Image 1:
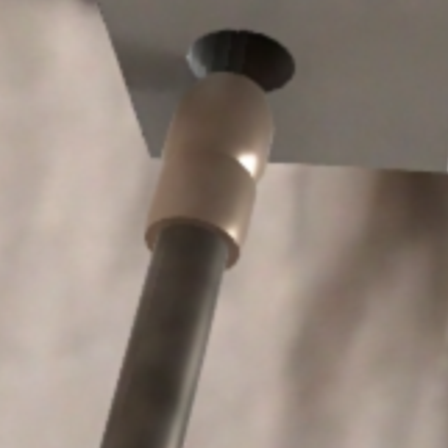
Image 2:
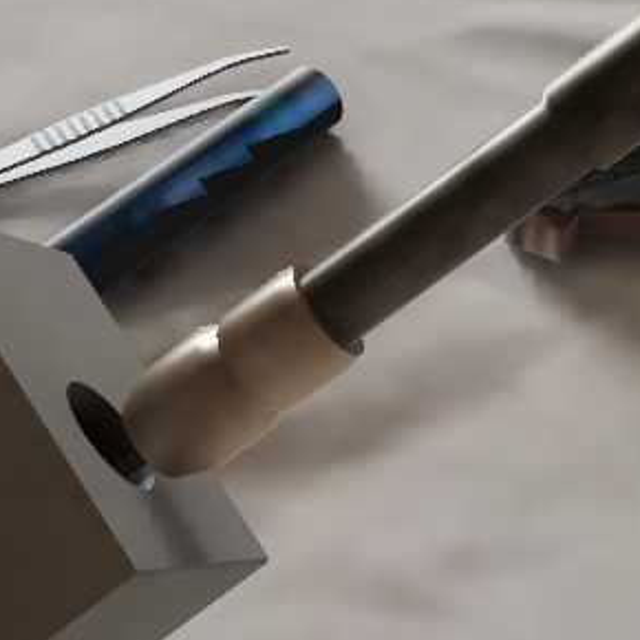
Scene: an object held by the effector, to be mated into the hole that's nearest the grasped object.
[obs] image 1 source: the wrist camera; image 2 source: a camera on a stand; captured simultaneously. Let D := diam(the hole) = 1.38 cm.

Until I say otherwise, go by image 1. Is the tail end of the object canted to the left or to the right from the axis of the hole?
Left

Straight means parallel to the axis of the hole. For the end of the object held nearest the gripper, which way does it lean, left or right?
left

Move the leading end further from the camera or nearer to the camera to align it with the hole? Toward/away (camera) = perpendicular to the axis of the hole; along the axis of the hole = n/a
Nearer

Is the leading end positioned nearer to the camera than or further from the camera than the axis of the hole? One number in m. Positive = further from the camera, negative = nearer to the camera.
0.0055

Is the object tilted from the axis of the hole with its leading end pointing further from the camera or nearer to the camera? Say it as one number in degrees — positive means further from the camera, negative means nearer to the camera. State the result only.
7

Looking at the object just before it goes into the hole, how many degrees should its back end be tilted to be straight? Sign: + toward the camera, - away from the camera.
-7°
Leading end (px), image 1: (231, 92)
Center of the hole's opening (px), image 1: (241, 63)
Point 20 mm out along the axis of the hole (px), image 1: (221, 194)
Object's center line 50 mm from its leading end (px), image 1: (146, 428)
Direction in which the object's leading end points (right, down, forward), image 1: [0.19, -0.87, 0.46]
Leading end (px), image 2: (146, 444)
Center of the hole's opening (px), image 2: (111, 434)
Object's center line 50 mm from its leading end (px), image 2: (514, 172)
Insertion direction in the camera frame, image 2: [-0.79, 0.60, 0.13]
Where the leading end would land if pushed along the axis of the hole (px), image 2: (139, 450)
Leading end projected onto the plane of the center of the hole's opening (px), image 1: (232, 86)

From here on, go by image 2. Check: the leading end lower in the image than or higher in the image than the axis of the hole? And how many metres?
Lower, 0.0031 m
